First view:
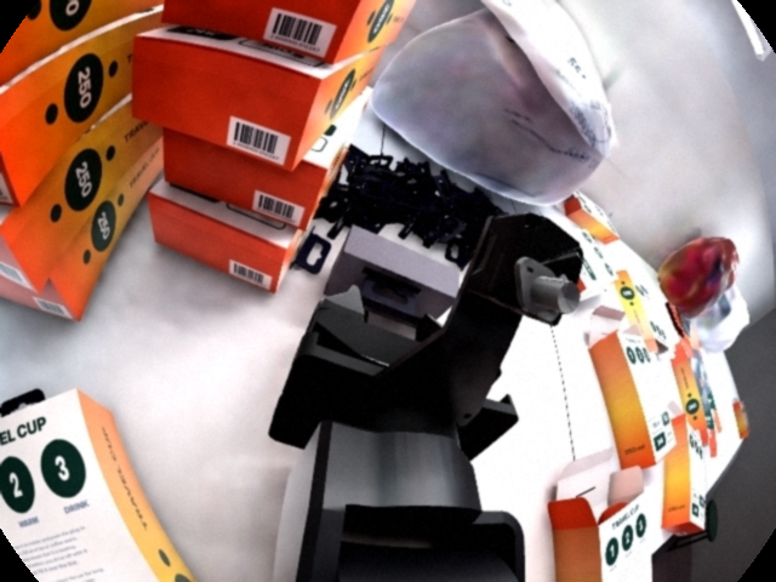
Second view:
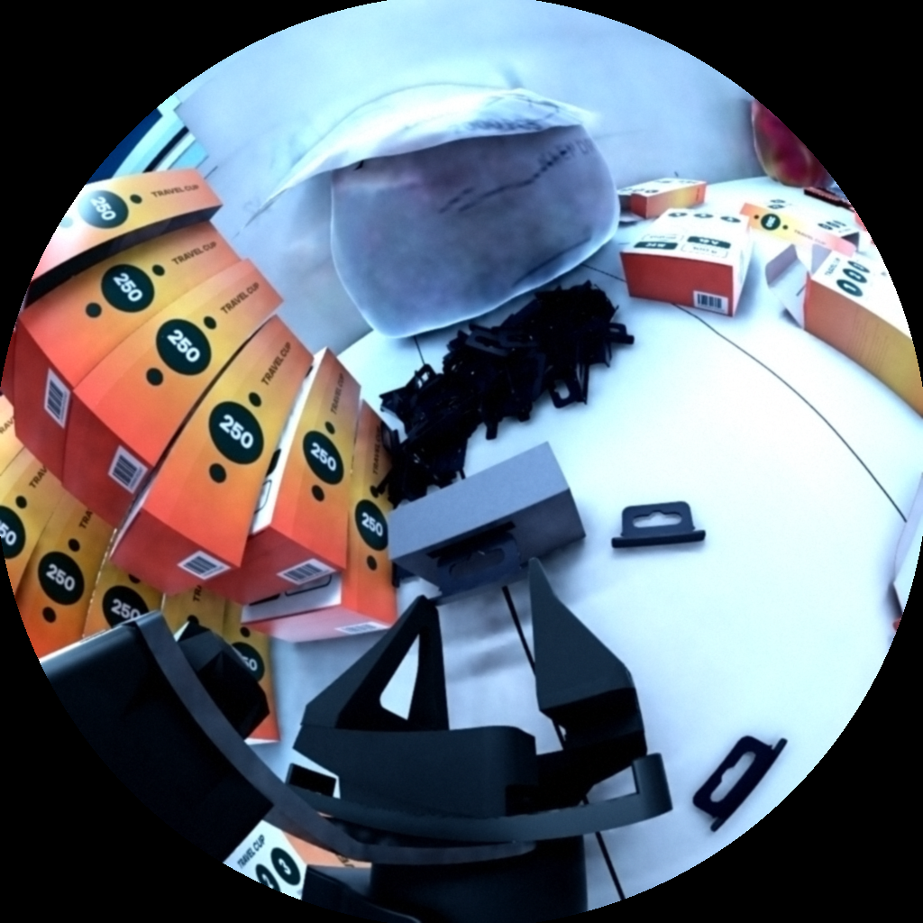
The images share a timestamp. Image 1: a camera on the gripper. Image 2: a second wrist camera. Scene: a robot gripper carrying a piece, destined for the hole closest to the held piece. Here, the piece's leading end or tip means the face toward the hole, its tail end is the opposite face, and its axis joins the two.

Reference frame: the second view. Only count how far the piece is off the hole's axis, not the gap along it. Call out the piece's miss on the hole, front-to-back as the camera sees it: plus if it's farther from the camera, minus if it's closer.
+1.8 mm
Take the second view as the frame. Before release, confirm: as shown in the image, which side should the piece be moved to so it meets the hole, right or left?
Left
